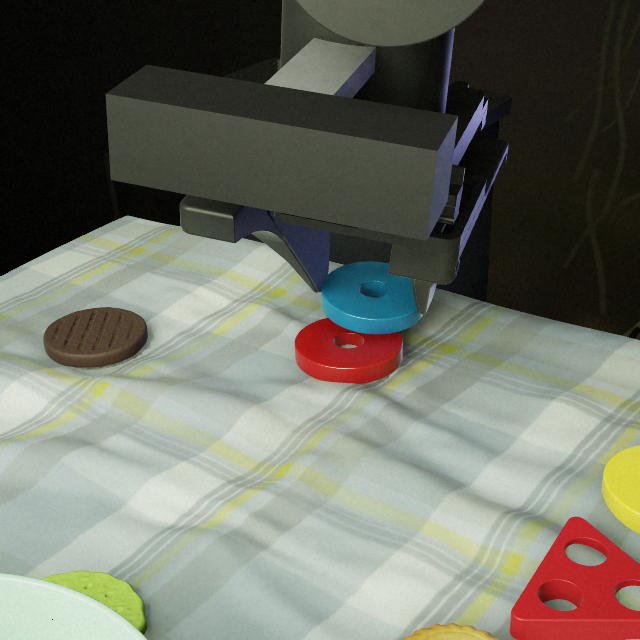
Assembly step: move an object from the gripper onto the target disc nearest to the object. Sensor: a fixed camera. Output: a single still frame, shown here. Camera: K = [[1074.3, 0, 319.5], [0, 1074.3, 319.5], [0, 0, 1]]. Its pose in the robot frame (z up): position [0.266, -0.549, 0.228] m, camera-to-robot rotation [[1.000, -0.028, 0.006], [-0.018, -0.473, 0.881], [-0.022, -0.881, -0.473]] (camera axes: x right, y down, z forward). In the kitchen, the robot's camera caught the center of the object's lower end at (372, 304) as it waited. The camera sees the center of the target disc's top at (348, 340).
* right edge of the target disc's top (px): (403, 340)
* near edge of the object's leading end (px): (372, 335)
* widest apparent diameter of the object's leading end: 104 px
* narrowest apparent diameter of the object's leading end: 58 px
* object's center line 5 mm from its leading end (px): (373, 294)
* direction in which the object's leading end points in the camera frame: [-0.03, 0.81, 0.58]
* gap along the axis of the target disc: 4.0 mm
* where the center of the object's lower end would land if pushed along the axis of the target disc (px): (372, 312)
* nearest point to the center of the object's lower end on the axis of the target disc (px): (348, 331)

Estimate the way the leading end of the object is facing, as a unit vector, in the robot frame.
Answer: [-0.05, 0.13, -0.99]

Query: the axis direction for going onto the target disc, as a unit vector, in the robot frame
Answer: [0.00, 0.00, -1.00]

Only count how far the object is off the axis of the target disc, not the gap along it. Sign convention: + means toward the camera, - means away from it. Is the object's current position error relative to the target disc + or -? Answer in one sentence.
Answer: The error is -.

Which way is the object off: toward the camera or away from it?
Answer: Away from the camera, 24.4 mm.

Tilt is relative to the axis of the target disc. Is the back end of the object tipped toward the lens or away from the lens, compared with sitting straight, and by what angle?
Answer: Toward the lens, 7°

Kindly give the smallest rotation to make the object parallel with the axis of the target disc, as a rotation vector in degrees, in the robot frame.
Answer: [-7, -3, 0]

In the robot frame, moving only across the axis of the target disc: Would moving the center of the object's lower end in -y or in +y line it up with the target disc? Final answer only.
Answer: -y

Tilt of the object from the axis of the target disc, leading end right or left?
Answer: left
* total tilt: 8 degrees
